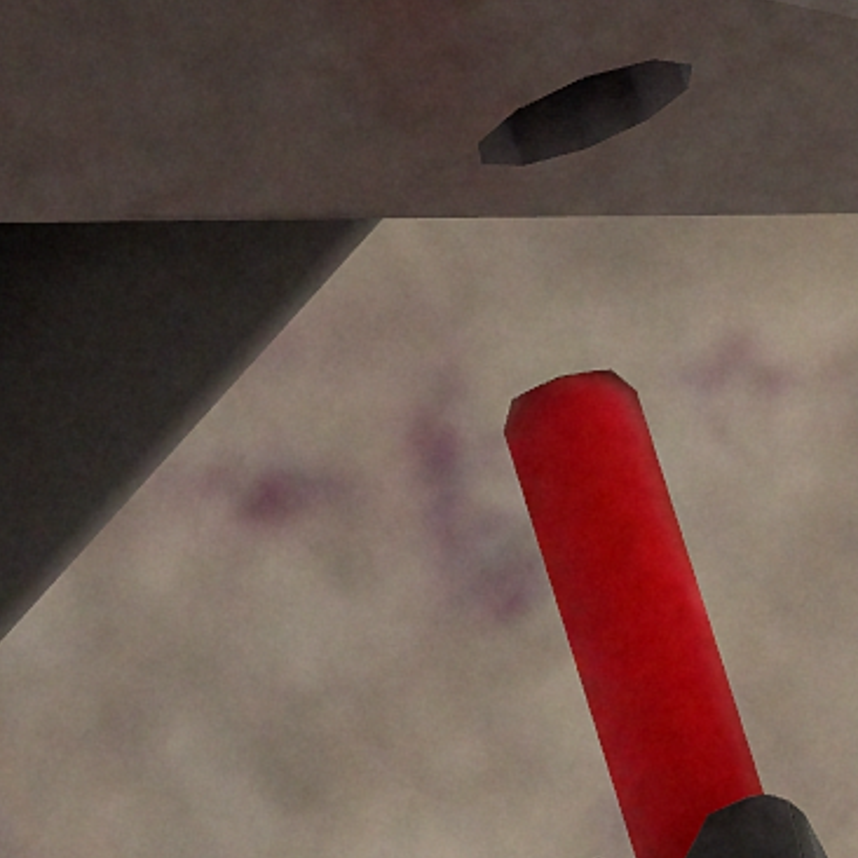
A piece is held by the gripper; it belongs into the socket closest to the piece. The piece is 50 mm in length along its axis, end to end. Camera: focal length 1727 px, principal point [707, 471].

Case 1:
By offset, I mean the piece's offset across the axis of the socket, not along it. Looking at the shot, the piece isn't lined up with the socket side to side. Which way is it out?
Left
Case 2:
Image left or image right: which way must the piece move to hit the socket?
Image right
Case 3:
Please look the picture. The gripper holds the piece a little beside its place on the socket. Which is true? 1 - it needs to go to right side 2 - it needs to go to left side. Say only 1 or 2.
1
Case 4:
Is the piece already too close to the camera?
No
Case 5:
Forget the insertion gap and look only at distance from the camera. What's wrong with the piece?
Too far from the camera.
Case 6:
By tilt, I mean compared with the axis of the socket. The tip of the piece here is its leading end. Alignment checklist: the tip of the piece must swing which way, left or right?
left
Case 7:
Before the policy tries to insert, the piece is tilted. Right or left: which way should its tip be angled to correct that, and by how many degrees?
Left, 4 degrees
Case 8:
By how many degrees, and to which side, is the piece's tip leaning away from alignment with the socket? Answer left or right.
4 degrees, right
